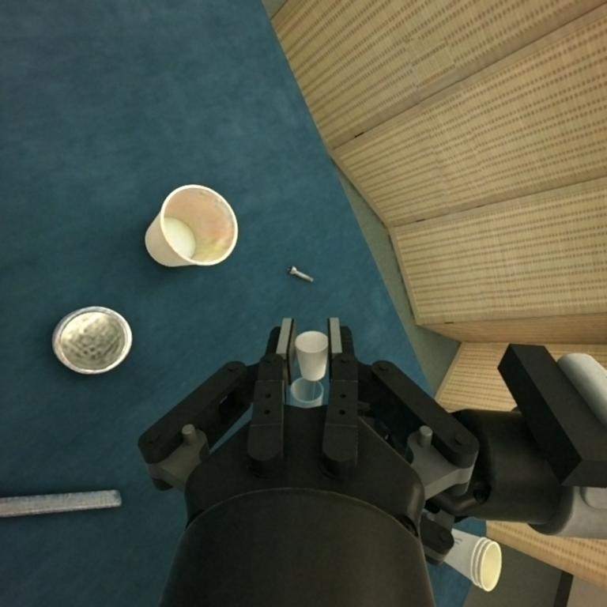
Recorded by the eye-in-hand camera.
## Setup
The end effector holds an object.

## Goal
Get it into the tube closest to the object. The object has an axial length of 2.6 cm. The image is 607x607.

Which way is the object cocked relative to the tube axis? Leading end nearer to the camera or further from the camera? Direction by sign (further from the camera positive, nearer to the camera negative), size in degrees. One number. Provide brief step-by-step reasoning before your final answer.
If it were straight, the object would be seen about 44° from end-on
It's seen about 47° from end-on
Its tail end leans 47 - 44 = 3° further from the camera, so its leading end points nearer to the camera
=> -3
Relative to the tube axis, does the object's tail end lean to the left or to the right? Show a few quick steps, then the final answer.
Leading end at [313, 373]
20 mm back along its center line: [312, 348]
If it were straight, that would be at [315, 350]
The difference has a component of 3.0 px to the left
At about 1.63 px/mm, that's 3.0 / 1.63 = 1.8 mm
Its tail end leans asin(1.8 / 20) = 5° that way, so its leading end points to the right
=> Left
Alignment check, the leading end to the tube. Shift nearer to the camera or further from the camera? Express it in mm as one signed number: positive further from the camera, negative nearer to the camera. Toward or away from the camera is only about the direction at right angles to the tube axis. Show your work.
Leading end at [313, 373], tube at [307, 388]
Gap along the axis ≈ 5.8 mm
Pushed straight in, it lands at [312, 379]
Its miss has a component of 10.1 px further from the camera
Scale that way ≈ 1.17 px/mm
Offset = 10.1 / 1.17 = 8.6 mm
=> -8.6
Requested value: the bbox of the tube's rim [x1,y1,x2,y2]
[292, 377, 321, 400]
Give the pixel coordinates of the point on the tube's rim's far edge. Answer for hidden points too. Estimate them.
[308, 377]
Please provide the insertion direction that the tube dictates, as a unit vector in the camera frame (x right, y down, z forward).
[-0.05, 0.81, 0.58]
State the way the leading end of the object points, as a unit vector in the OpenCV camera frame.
[0.04, 0.84, 0.54]
